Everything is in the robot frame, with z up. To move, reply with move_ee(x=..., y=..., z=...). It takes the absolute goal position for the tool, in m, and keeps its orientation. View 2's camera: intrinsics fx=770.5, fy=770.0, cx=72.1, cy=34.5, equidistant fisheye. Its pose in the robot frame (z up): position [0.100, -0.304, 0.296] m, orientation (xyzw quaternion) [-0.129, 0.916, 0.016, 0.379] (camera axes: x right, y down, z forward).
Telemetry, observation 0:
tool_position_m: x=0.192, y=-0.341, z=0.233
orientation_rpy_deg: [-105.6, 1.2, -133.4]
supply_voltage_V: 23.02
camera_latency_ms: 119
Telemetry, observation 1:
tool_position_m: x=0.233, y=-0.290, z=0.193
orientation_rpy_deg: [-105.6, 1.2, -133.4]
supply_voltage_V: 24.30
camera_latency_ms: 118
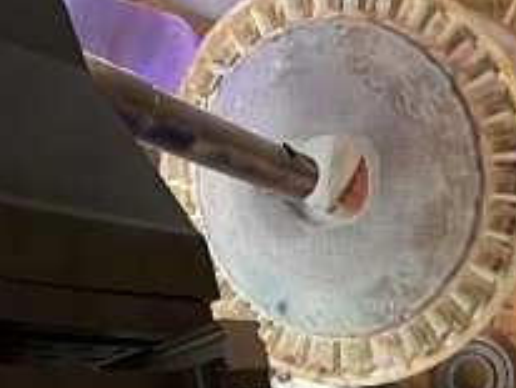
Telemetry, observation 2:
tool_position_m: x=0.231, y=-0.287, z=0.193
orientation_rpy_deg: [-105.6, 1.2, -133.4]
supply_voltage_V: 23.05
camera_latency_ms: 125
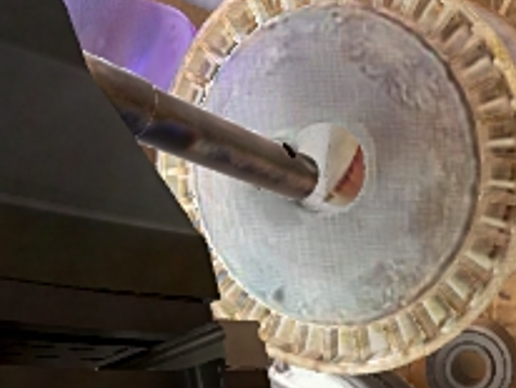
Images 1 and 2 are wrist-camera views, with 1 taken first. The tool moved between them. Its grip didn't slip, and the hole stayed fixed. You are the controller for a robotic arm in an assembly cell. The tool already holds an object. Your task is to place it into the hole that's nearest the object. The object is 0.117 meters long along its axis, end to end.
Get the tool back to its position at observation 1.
move_ee(x=0.233, y=-0.290, z=0.193)
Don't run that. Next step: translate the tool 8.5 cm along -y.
move_ee(x=0.231, y=-0.372, z=0.193)
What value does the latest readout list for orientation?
[-105.6, 1.2, -133.4]
